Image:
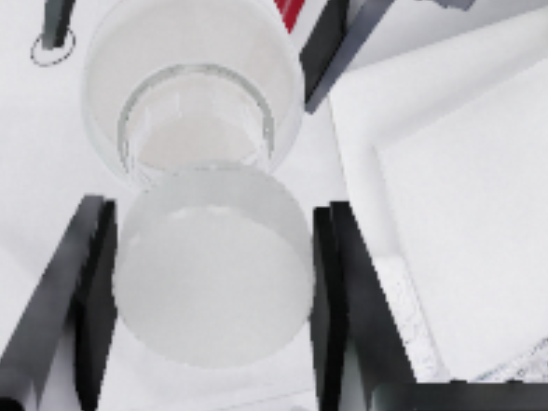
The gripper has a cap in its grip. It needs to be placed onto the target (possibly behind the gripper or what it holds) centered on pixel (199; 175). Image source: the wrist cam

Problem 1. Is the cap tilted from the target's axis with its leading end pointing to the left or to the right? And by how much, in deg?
5° right
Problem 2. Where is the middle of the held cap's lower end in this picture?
(215, 241)
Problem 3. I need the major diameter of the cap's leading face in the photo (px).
188
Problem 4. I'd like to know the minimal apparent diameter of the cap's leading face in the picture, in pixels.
157
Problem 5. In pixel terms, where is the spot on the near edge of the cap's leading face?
(207, 158)
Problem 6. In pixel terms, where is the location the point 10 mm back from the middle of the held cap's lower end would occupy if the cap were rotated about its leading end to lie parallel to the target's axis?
(218, 267)
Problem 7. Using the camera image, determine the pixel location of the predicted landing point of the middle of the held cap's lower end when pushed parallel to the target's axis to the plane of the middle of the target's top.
(208, 175)
